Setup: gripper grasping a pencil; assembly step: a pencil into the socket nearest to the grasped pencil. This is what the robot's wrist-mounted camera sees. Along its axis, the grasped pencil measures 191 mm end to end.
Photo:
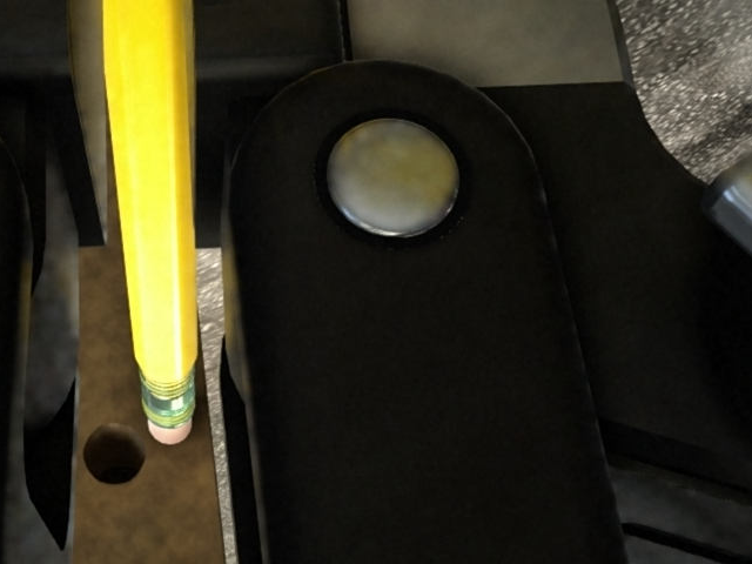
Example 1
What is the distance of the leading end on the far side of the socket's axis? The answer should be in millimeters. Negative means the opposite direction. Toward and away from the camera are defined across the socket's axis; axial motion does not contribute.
+3
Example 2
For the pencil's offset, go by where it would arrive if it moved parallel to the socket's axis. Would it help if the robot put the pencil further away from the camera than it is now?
No
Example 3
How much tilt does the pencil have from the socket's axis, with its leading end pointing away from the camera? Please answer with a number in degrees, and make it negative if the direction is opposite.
-5
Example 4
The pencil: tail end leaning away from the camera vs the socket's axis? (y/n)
Yes
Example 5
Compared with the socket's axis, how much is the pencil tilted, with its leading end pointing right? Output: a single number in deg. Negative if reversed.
0
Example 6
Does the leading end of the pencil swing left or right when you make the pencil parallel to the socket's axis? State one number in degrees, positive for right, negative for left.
0
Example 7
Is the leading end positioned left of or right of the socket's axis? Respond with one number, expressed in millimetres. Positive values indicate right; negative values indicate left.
+8
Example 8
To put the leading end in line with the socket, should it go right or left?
Left
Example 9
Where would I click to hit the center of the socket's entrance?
(114, 453)
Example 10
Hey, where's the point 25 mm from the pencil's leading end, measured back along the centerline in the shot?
(166, 353)
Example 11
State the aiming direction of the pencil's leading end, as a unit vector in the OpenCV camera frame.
[0.03, 0.52, 0.85]
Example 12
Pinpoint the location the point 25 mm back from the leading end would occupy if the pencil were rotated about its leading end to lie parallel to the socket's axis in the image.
(168, 368)
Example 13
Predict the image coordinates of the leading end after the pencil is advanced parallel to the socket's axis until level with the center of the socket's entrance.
(170, 428)
